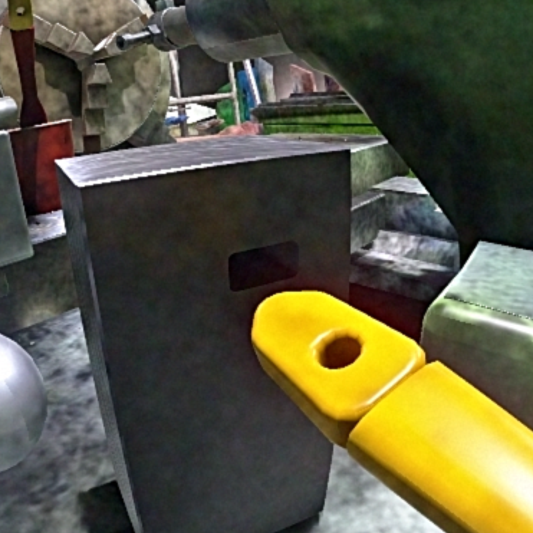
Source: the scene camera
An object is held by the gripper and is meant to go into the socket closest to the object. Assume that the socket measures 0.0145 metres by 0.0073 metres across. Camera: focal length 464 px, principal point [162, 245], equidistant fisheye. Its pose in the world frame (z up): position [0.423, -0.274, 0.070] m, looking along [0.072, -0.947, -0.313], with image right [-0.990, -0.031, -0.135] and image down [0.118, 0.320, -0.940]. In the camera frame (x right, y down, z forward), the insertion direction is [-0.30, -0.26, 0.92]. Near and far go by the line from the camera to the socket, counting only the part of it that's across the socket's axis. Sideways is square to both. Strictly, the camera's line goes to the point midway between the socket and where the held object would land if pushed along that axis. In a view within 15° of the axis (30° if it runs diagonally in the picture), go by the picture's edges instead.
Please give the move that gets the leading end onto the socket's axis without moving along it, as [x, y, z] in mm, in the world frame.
[-7.0, -2.5, 0.8]
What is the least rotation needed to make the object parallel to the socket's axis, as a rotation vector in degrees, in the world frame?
[0, 0, -1]
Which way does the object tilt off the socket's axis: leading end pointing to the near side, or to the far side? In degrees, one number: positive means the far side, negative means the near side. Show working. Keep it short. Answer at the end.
If it were straight, the object would be seen about 39° from end-on
It's seen about 40° from end-on
Its rear end leans 40 - 39 = 1° to the far side, so its leading end points to the near side
So: -1
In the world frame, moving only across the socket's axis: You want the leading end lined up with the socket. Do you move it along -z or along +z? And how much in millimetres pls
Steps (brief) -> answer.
Move toward the bottom of the picture ≈ -5.7 mm, along [0.66, 0.23, -0.72]
Move to the far side ≈ 4.8 mm, along [-0.68, -0.24, -0.70]
z: -5.7 × -0.72 + 4.8 × -0.7 = 0.7 mm
So: +z, 0.7 mm
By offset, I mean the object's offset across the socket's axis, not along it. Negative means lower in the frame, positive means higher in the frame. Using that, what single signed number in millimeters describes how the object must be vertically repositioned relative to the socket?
+5.7 mm
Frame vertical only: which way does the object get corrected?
Toward the top
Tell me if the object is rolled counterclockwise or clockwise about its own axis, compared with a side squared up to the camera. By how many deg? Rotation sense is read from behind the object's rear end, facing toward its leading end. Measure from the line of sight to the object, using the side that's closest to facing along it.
Clockwise, 25 deg
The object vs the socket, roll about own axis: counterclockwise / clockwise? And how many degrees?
Counterclockwise, 19 deg
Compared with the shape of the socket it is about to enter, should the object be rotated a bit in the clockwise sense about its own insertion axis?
Yes
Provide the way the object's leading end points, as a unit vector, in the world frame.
[0.35, -0.94, 0.01]
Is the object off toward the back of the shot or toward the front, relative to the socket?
Toward the front
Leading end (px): [270, 313]
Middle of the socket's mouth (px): [264, 265]
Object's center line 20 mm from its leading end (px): [357, 379]
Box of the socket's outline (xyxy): [227, 239, 298, 293]
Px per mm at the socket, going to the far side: 4.5
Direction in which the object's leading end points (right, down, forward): [-0.31, -0.27, 0.91]
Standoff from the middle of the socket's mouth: 15.0 mm
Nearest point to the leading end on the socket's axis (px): [312, 295]
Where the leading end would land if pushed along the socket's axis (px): [228, 279]
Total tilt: 1 deg
